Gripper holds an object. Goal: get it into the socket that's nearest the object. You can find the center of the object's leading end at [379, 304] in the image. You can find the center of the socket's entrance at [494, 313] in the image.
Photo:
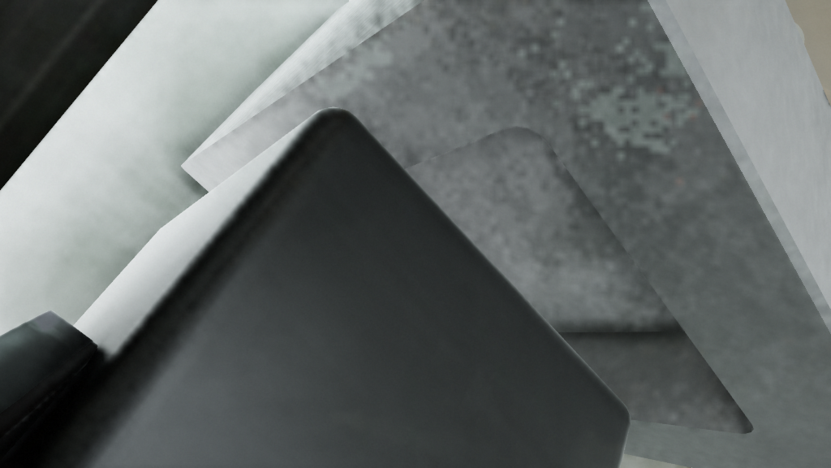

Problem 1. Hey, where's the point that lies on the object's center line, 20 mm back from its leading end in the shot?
[328, 397]
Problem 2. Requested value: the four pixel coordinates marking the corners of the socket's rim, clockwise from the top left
[275, 208], [532, 121], [766, 444], [477, 398]
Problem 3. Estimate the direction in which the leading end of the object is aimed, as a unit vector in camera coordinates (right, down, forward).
[0.41, -0.75, 0.53]
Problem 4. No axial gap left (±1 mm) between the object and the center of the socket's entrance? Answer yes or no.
No
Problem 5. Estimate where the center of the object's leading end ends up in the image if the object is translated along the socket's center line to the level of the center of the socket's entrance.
[407, 258]
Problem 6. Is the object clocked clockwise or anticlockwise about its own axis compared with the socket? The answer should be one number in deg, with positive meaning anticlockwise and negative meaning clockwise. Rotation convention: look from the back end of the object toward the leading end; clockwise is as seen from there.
0
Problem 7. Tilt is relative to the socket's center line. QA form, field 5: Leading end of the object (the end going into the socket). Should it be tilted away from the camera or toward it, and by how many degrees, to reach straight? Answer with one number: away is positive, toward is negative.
-3°
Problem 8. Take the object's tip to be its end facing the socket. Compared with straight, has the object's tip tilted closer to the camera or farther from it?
Farther from the camera.
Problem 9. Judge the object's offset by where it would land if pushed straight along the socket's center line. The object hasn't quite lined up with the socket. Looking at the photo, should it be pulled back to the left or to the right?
It should be pulled back to the right.
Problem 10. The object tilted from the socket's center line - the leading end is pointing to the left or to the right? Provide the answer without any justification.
Left
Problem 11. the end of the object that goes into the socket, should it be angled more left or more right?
right
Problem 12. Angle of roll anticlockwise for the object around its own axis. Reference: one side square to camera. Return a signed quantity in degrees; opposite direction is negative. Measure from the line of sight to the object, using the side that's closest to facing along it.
-30
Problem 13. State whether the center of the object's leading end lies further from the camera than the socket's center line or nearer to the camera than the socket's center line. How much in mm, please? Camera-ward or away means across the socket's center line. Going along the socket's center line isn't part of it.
Nearer, 2 mm
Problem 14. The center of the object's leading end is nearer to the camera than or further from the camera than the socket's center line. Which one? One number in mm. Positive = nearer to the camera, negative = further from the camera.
2
